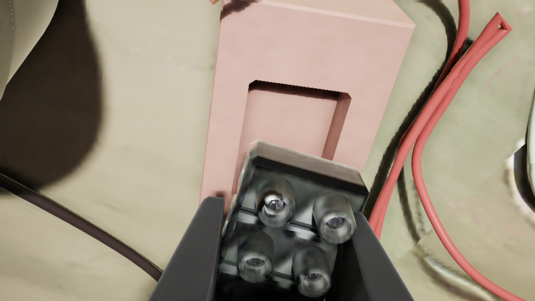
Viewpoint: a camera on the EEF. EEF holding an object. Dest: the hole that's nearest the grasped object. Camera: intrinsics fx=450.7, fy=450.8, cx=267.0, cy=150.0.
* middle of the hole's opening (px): (287, 149)
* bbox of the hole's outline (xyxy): [230, 79, 353, 206]
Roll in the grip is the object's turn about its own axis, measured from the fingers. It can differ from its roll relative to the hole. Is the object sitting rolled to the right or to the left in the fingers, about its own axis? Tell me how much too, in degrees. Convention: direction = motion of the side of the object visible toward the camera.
right, 10 deg
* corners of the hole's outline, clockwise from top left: (249, 79), (353, 93), (318, 206), (230, 197)
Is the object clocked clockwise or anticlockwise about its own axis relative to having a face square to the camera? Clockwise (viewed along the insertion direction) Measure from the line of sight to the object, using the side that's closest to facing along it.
clockwise
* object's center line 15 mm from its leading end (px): (284, 270)
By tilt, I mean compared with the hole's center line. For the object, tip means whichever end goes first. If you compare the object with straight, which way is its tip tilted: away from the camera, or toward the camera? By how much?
Away from the camera, 13 degrees
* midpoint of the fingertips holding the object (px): (279, 222)
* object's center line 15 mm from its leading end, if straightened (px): (286, 286)
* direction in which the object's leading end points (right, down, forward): [-0.01, -0.36, 0.93]
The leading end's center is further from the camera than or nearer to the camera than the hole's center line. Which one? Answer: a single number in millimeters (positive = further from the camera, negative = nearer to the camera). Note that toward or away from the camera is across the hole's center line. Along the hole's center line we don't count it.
+0.3
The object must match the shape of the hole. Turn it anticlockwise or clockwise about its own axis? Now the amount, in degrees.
anticlockwise, 8 deg
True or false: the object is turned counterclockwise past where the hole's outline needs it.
False
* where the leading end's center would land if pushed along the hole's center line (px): (274, 151)
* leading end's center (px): (281, 223)
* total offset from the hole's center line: 3.2 mm
